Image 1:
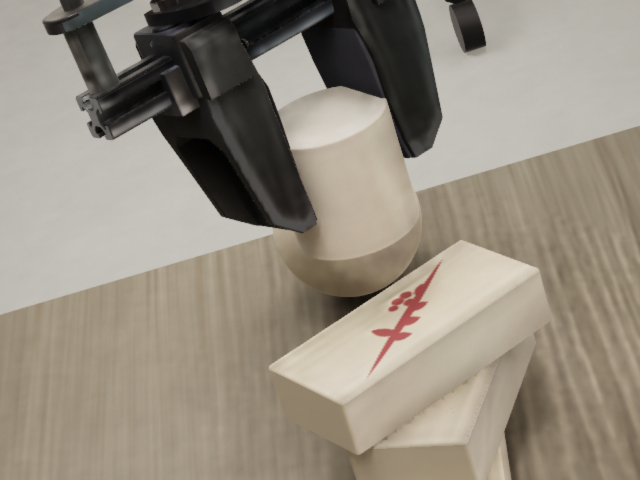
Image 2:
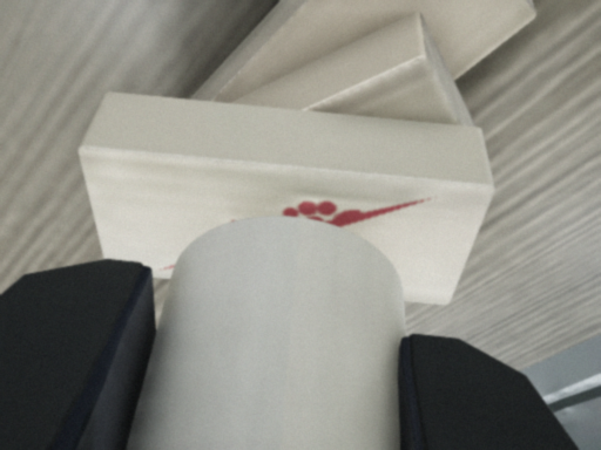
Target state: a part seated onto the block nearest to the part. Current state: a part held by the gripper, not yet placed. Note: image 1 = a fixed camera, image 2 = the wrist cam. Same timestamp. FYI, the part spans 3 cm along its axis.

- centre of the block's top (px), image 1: (404, 316)
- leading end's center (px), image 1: (358, 227)
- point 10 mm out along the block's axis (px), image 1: (393, 280)
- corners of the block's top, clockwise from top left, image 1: (265, 366), (460, 238), (541, 267), (341, 403)
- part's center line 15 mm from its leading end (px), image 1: (341, 171)
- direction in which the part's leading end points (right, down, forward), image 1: [0.27, 0.85, 0.46]
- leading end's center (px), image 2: (286, 296)
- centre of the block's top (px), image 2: (282, 235)
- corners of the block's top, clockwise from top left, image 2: (74, 147), (498, 187), (449, 307), (106, 274)
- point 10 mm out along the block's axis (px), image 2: (276, 284)
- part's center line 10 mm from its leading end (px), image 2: (280, 364)
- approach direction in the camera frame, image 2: [0.07, -0.72, 0.69]
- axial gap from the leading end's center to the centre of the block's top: 20.4 mm
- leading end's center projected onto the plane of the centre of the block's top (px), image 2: (298, 187)
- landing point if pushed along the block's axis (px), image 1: (381, 300)
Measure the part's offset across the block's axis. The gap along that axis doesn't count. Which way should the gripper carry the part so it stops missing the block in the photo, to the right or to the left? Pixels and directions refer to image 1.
It should carry it to the right.
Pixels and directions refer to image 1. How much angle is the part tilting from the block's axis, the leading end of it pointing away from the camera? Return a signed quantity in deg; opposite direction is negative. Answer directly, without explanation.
0
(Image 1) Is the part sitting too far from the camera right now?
Yes
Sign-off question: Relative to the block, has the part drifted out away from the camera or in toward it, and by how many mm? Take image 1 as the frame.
Out away from the camera, 10.3 mm
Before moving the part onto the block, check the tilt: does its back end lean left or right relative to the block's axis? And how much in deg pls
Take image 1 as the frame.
0°
